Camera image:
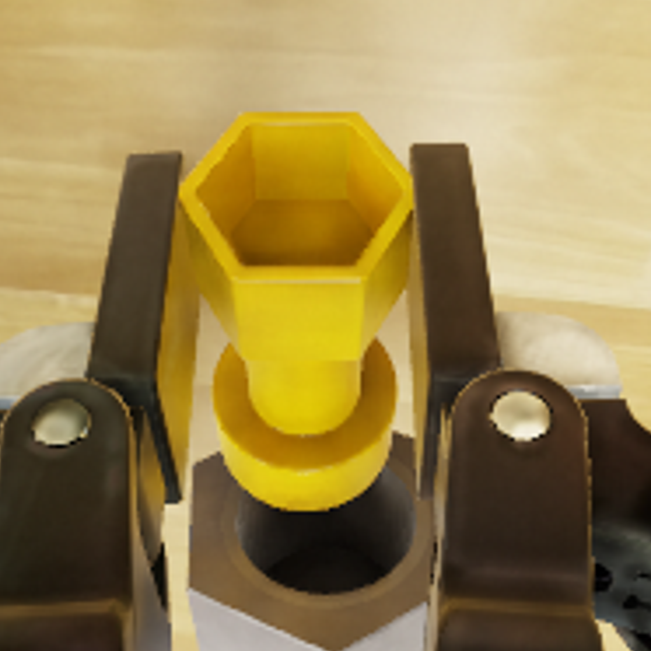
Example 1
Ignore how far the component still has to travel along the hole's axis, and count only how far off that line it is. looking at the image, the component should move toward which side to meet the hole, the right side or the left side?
the right side
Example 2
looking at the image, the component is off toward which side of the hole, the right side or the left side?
the left side
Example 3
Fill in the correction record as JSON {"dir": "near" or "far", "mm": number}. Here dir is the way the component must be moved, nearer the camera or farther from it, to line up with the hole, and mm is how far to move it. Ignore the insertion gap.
{"dir": "near", "mm": 13}
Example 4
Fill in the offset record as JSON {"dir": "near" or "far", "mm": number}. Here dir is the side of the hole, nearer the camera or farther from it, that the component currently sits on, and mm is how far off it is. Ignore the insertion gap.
{"dir": "far", "mm": 13}
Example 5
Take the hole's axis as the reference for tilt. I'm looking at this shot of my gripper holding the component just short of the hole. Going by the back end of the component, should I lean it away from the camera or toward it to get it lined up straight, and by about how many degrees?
Away from the camera, 16°
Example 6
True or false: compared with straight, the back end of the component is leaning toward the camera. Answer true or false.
true
